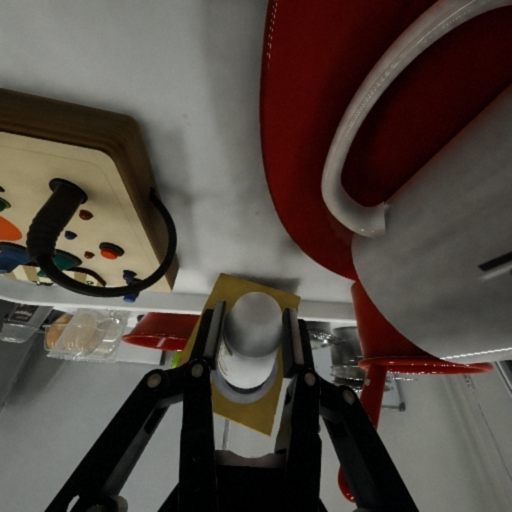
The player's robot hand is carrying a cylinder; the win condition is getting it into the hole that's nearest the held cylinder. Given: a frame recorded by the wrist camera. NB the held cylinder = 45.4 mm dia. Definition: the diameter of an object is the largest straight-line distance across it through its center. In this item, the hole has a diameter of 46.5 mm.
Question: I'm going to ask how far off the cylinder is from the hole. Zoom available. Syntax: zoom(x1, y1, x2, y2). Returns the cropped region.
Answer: zoom(180, 300, 340, 460)
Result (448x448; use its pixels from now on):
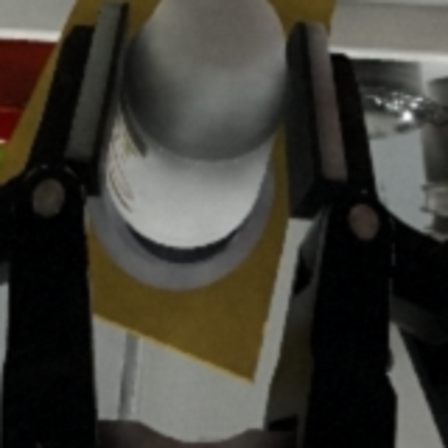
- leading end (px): [184, 158]
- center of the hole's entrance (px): [180, 174]
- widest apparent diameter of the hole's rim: 175 px
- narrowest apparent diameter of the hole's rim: 154 px
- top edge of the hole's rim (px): [183, 93]
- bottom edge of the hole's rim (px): [178, 268]
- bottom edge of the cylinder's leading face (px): [184, 248]
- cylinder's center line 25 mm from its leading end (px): [195, 119]
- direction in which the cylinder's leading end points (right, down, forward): [-0.14, 0.74, 0.66]
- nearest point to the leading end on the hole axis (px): [179, 171]
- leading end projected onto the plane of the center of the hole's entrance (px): [185, 161]
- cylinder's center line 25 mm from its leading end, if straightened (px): [181, 146]
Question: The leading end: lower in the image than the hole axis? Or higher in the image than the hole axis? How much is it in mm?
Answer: 3.4 mm higher
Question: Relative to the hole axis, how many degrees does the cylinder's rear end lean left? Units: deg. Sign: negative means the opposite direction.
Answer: -8
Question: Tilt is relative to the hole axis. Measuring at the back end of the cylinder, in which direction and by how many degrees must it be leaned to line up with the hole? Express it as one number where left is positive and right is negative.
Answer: +8°
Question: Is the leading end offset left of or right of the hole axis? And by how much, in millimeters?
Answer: 1.4 mm right
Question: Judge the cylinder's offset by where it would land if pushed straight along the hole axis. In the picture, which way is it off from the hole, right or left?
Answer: right
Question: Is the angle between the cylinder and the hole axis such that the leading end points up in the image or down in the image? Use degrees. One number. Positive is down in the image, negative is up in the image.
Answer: 15
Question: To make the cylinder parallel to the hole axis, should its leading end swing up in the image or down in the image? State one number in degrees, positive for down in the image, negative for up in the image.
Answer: -15
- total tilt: 17 deg
